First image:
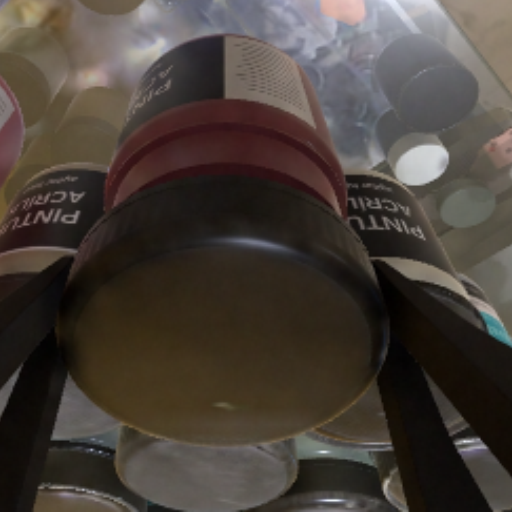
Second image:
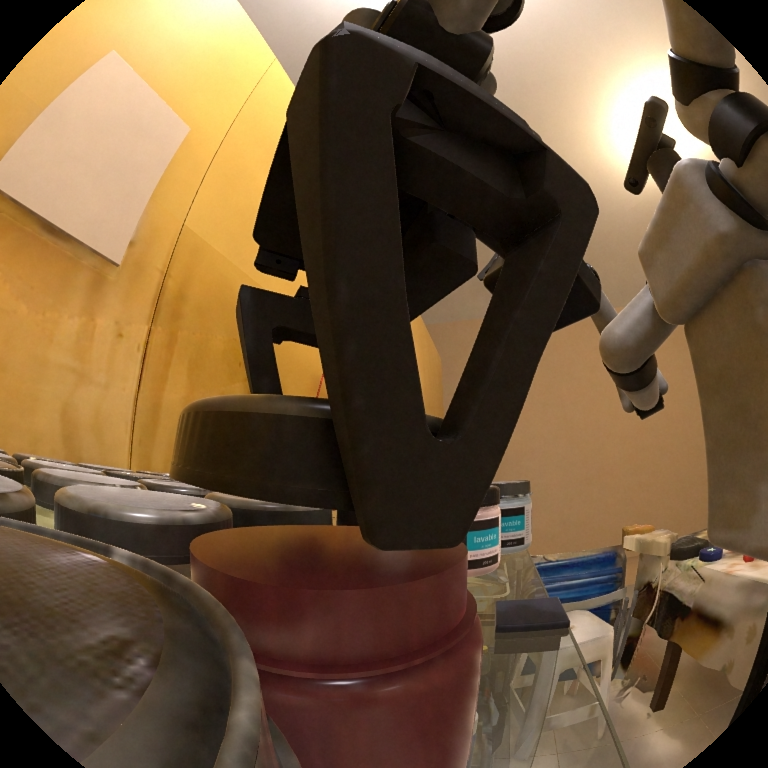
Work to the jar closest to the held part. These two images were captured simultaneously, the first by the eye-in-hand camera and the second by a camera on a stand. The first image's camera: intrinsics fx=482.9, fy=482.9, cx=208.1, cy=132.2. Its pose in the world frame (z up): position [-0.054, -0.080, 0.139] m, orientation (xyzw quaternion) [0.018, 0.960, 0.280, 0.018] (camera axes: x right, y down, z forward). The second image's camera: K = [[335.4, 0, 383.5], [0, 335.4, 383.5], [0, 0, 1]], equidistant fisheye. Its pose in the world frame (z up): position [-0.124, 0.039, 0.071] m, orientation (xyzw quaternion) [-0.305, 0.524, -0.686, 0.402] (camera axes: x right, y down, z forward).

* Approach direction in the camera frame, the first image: [0.02, -0.54, 0.84]
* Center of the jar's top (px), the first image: [225, 261]
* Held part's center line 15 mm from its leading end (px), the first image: [221, 358]
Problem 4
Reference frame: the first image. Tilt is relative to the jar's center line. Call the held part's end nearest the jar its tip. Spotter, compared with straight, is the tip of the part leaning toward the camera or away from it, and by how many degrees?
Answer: Away from the camera, 4°
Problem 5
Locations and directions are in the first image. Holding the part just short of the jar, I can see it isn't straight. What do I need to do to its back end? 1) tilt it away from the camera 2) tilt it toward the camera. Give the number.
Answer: 1
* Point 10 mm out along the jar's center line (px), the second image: [328, 502]
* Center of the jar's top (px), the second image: [328, 545]
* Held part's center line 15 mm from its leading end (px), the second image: [331, 431]
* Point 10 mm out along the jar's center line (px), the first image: [225, 294]
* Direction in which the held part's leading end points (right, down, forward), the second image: [-0.07, 0.95, -0.29]
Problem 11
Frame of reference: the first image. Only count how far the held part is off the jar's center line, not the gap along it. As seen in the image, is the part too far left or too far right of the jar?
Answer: Too far left
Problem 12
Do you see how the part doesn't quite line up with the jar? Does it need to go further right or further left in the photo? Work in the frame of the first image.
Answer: It needs to go further right.
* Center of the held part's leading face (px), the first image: [221, 300]
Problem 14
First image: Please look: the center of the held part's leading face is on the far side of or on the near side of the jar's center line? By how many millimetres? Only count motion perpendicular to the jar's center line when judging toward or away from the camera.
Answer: Far side, 0.3 mm
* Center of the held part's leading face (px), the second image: [325, 495]
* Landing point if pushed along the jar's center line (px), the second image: [325, 544]
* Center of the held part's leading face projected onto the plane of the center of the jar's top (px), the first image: [221, 262]
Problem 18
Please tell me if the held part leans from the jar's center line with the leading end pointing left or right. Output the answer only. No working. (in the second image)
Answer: Left
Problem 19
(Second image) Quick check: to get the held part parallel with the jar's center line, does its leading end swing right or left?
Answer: Right
